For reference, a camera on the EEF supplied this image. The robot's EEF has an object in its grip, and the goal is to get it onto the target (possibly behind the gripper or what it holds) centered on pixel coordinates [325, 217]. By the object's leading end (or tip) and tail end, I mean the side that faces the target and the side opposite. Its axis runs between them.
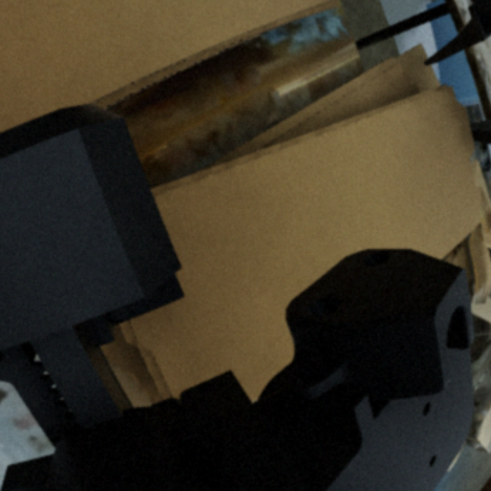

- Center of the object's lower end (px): (359, 218)
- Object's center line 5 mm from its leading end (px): (365, 218)
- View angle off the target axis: 42.4°
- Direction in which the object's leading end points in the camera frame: [-0.43, 0.08, 0.90]
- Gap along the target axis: 21 mm
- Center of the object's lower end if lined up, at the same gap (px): (348, 217)
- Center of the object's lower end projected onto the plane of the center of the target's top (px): (336, 217)
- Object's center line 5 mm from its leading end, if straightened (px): (365, 218)
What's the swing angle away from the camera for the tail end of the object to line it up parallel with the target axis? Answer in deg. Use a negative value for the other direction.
1.8
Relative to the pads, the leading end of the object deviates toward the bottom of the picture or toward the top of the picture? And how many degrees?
Can't tell exactly from this view: somewhere between 35.0° up and 7.0° down. A closer look or another angle would help.
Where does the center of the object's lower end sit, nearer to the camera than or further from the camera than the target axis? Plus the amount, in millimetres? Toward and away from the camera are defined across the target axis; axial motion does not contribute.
Further, 10 mm
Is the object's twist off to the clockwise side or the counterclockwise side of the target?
clockwise
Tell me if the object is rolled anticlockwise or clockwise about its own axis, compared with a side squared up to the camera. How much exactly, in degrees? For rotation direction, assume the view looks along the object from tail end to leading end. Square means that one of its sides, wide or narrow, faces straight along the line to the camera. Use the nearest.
Anticlockwise, 23.5°
